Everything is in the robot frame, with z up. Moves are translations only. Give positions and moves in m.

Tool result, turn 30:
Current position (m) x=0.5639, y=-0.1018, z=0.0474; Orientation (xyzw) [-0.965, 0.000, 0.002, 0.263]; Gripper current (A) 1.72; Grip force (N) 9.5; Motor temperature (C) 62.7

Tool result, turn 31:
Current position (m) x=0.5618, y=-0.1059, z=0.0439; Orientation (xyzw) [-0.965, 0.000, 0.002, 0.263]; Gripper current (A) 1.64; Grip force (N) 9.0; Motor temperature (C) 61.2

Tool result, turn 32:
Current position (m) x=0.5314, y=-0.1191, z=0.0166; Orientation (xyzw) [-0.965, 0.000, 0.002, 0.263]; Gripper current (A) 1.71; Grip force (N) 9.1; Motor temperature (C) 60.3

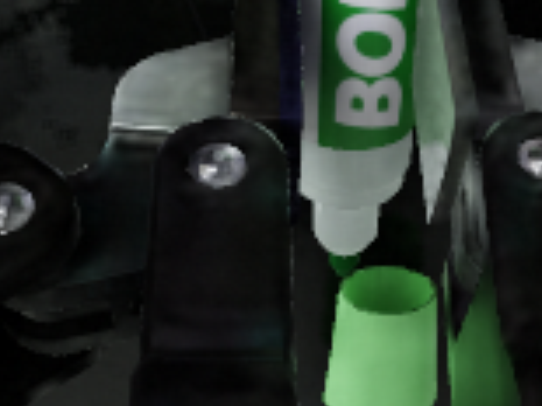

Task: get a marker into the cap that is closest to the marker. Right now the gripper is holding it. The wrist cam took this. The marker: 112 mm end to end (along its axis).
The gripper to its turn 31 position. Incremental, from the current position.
x=0.0304, y=0.0132, z=0.0273
